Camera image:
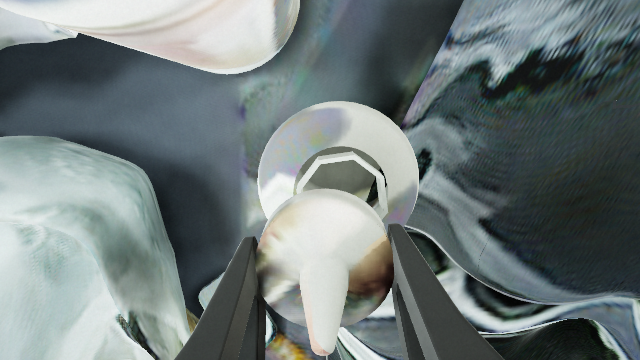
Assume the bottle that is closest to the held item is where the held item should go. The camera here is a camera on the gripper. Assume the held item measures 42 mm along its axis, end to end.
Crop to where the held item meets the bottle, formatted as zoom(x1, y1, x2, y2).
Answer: zoom(240, 50, 550, 360)
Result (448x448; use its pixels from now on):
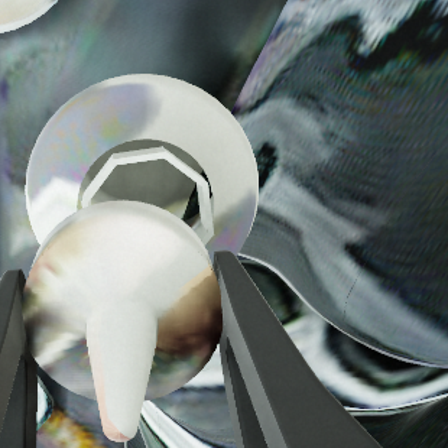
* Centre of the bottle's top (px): (148, 218)
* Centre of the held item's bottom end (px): (122, 285)
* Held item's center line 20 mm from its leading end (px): (121, 340)
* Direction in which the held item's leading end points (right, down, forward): [0.02, -0.31, 0.95]
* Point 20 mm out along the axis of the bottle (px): (154, 242)
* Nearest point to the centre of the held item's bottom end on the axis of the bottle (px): (153, 239)
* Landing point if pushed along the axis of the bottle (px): (121, 257)
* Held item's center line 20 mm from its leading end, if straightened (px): (124, 327)

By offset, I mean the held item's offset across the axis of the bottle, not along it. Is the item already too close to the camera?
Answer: No

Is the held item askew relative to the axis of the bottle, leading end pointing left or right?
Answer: Right

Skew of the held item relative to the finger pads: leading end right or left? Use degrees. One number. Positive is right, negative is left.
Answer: 1

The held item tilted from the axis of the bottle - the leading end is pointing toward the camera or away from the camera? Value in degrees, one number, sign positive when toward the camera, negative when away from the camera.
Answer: 7
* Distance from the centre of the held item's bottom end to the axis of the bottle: 11 mm
